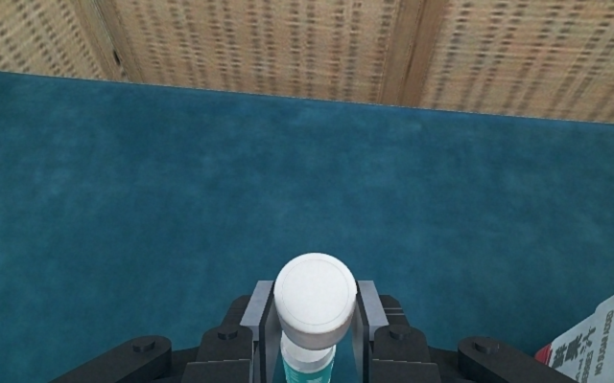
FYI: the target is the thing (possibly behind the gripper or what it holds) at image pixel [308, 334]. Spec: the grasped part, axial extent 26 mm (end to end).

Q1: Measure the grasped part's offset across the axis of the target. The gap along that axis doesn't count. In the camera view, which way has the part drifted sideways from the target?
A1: To the right
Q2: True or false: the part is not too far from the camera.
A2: True
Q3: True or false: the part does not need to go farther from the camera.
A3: False
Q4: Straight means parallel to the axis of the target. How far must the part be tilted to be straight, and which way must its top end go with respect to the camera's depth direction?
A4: 3.9 degrees, top end away from the camera
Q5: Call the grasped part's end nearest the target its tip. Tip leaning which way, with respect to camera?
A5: Away from the camera.
